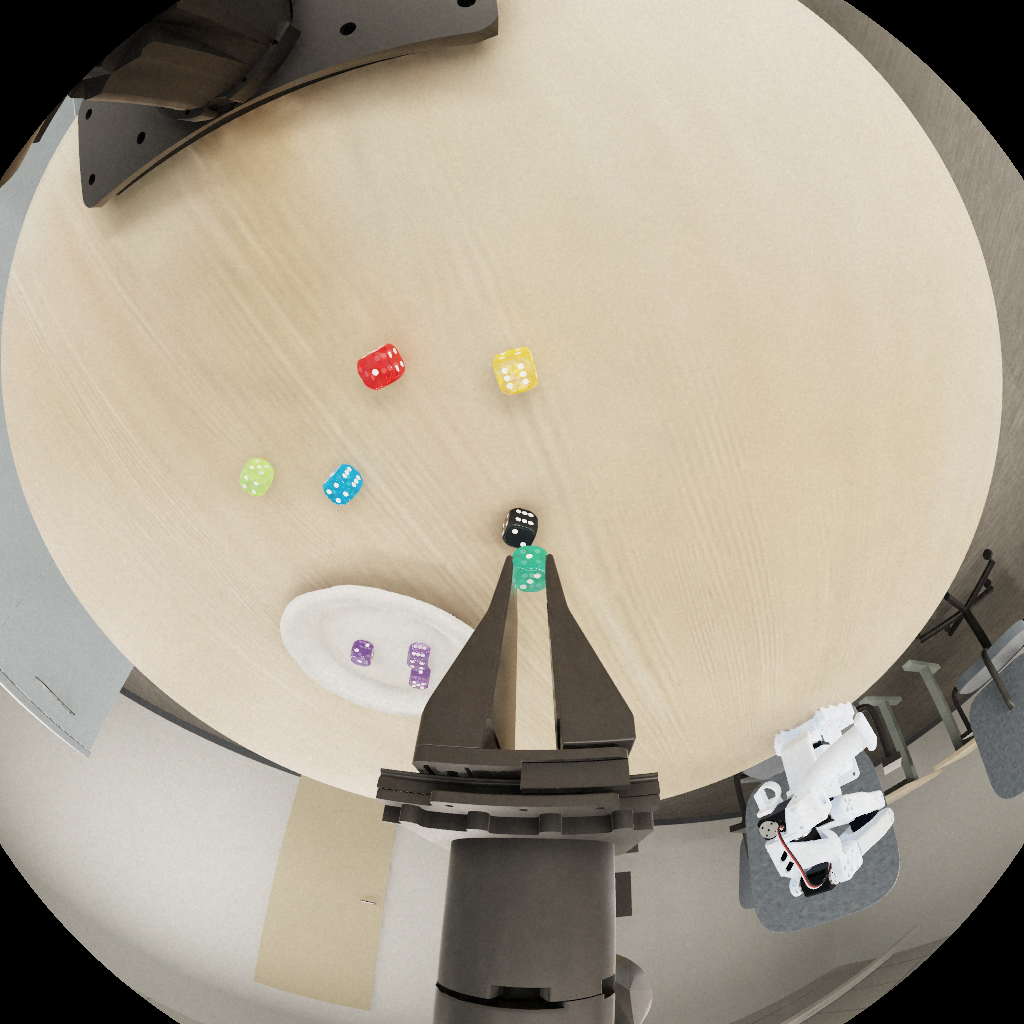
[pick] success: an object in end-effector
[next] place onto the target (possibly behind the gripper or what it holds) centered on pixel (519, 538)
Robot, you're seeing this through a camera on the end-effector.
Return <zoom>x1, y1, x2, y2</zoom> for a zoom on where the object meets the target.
<zoom>460, 480, 590, 610</zoom>
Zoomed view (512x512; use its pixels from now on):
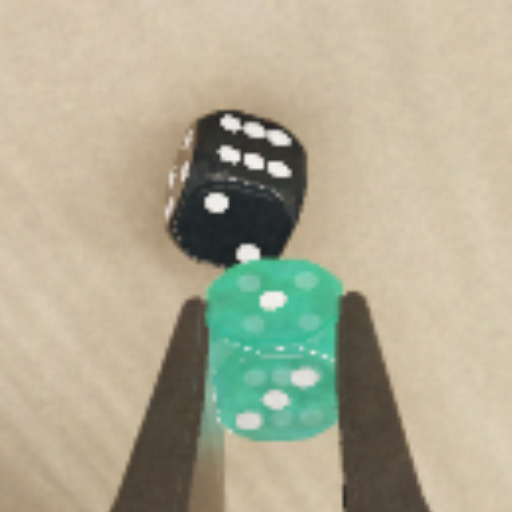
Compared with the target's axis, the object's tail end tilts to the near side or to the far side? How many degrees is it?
1° to the far side
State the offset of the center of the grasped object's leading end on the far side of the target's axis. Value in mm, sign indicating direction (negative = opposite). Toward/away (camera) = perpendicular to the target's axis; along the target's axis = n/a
-4.5
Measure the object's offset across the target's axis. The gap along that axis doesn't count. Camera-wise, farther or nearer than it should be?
Nearer
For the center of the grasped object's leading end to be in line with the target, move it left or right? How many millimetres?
5.3 mm left
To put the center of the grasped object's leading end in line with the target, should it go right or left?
left
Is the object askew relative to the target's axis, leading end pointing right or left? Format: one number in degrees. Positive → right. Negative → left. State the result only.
1
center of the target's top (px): [232, 228]
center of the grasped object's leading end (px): [279, 302]
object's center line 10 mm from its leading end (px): [277, 370]
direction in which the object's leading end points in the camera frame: [0.06, -0.60, 0.79]
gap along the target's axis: 17.2 mm
